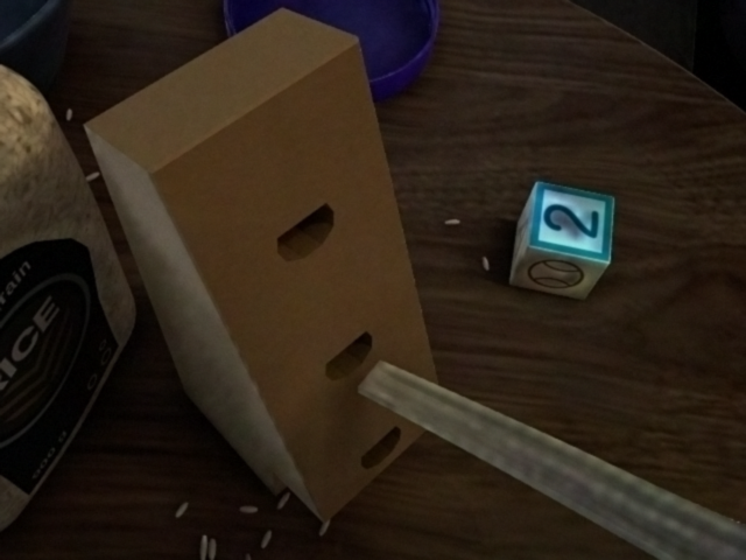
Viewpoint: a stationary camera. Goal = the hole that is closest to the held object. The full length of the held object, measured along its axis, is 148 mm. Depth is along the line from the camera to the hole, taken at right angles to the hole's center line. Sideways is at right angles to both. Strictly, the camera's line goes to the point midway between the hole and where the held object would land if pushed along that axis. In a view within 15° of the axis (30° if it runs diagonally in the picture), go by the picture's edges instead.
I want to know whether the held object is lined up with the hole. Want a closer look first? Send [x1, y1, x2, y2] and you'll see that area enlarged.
[260, 290, 530, 560]
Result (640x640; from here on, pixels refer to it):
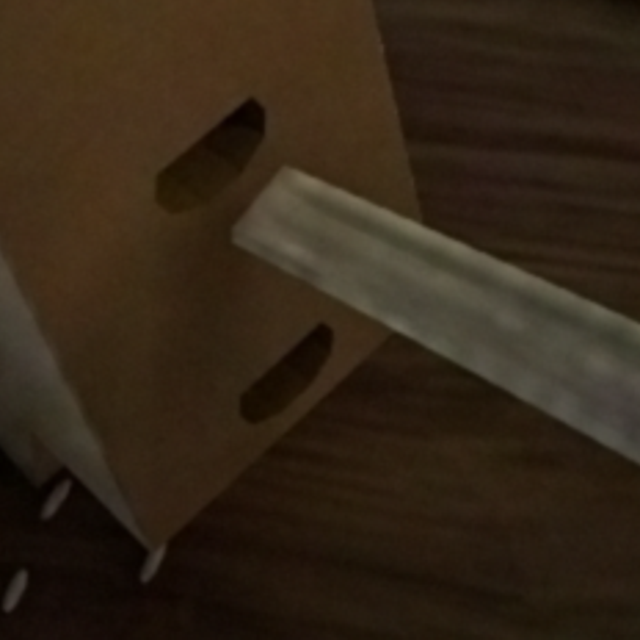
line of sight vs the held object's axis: 61°
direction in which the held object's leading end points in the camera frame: [-0.79, -0.32, 0.52]
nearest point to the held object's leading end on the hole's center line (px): [264, 202]

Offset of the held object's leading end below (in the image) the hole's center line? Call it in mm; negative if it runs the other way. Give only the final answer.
0

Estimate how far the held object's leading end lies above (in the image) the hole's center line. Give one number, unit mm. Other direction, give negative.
0
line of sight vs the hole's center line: 54°
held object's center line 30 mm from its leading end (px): [518, 331]

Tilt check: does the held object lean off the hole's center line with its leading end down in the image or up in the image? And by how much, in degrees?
down, 10°

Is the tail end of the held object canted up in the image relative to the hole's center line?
yes
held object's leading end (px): [261, 205]
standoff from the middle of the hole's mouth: 8 mm
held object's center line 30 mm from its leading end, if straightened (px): [478, 376]
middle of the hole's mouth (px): [214, 162]
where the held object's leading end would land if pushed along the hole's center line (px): [211, 166]

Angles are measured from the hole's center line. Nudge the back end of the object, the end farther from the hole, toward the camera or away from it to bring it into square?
Toward the camera

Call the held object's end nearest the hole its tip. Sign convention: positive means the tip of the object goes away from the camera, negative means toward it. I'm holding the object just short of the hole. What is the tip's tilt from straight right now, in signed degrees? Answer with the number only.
-5
